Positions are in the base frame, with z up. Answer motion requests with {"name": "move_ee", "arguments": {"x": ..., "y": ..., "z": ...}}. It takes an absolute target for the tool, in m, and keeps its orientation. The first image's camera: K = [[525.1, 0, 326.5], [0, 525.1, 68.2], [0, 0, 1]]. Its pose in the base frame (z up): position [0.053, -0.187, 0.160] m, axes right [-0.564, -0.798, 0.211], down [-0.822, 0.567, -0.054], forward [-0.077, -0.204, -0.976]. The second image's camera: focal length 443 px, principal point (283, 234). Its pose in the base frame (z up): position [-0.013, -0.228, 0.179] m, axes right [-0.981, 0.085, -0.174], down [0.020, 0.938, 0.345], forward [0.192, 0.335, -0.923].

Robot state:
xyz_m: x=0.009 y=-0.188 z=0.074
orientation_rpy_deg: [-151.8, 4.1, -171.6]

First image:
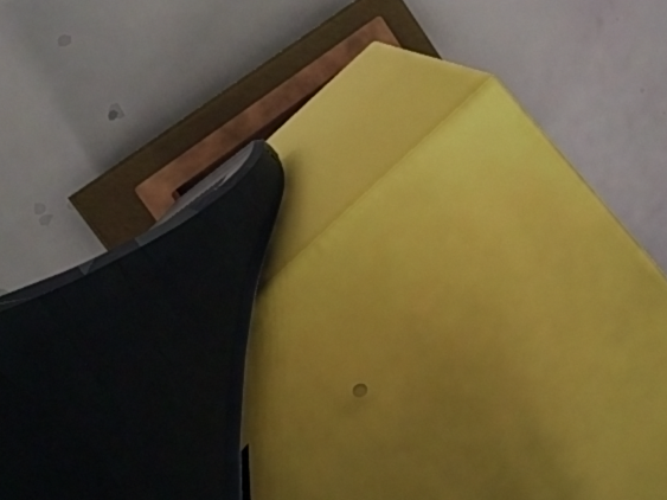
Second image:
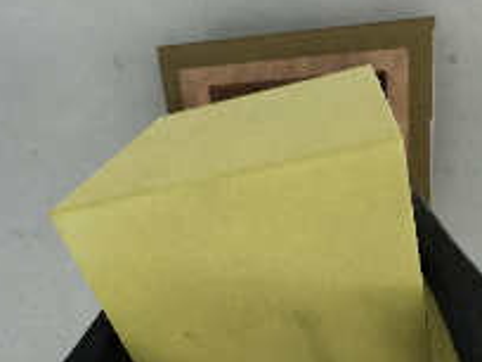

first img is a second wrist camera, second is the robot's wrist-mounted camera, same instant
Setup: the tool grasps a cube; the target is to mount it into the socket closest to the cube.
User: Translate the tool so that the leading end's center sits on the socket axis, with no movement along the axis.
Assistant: {"name": "move_ee", "arguments": {"x": 0.009, "y": -0.189, "z": 0.074}}
